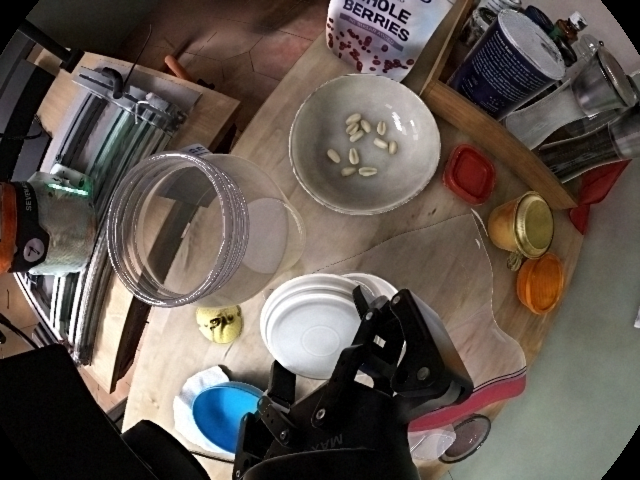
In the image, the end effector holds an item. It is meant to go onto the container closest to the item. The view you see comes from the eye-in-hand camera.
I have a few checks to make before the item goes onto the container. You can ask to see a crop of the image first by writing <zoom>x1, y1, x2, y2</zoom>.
<zoom>170, 180, 430, 440</zoom>
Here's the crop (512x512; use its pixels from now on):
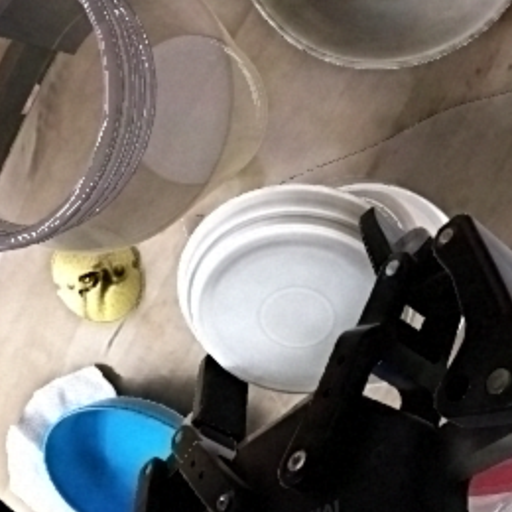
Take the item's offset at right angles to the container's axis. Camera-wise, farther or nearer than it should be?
Nearer
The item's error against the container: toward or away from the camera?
Toward
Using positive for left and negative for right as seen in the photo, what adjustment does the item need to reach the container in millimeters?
-27.7 mm
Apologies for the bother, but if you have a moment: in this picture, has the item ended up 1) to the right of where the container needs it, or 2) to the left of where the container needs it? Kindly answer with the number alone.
2
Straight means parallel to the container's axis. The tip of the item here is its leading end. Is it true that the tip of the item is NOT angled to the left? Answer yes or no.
yes
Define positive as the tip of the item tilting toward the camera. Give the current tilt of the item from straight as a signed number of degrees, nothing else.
12
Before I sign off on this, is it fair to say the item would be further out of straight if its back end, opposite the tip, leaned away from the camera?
Yes
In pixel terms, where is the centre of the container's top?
x=367, y=292
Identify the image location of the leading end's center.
x=299, y=300
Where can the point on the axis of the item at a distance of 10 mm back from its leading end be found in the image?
x=298, y=314
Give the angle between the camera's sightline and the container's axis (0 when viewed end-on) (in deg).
21
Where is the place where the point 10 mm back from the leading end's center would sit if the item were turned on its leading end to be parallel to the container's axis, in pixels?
x=299, y=309
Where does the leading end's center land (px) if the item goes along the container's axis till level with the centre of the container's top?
x=299, y=290
